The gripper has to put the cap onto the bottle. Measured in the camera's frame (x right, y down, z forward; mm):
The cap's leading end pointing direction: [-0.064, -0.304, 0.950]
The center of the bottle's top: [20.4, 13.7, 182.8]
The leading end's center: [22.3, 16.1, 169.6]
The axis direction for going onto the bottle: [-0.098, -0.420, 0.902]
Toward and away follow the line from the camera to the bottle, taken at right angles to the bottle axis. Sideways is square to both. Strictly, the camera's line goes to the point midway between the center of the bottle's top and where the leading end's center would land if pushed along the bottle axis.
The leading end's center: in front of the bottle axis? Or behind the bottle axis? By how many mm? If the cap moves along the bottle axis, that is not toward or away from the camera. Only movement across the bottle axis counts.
In front, 3 mm

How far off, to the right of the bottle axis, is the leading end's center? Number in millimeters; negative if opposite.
2

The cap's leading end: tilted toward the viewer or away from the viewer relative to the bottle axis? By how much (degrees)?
Away, 7 degrees
